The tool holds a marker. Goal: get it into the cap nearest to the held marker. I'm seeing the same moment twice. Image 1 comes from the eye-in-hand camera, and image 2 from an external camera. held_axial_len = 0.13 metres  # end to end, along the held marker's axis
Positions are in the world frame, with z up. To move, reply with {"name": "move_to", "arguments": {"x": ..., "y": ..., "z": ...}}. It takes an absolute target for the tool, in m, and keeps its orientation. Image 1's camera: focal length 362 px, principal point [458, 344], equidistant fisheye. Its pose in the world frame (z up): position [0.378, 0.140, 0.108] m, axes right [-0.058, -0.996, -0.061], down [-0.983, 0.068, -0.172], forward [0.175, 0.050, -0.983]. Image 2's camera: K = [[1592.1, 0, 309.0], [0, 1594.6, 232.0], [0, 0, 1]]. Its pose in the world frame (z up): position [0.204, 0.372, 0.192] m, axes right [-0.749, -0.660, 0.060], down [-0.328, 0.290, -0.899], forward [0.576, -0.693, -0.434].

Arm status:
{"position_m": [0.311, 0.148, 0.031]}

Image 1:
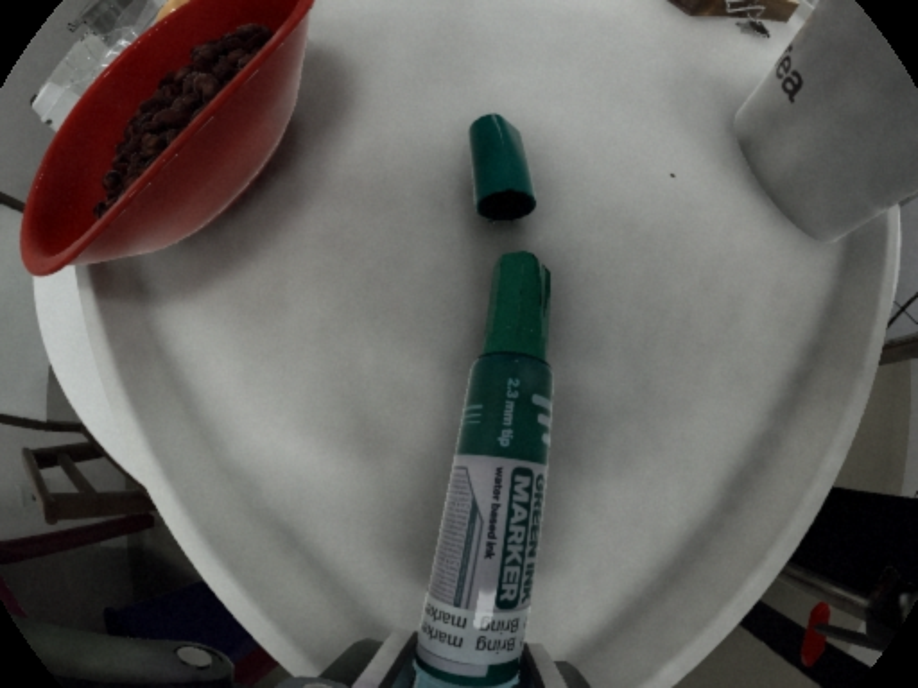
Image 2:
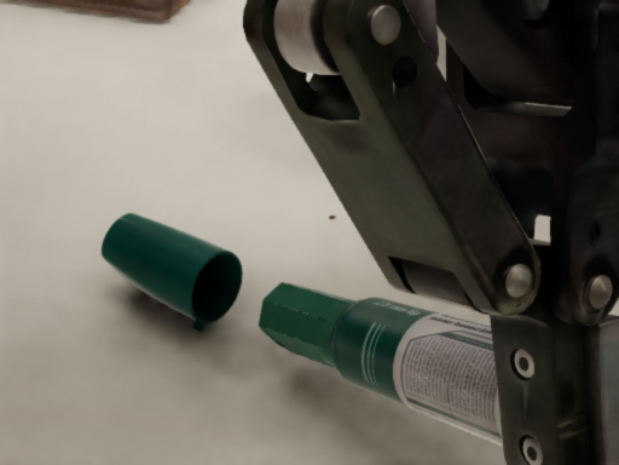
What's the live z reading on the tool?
0.031
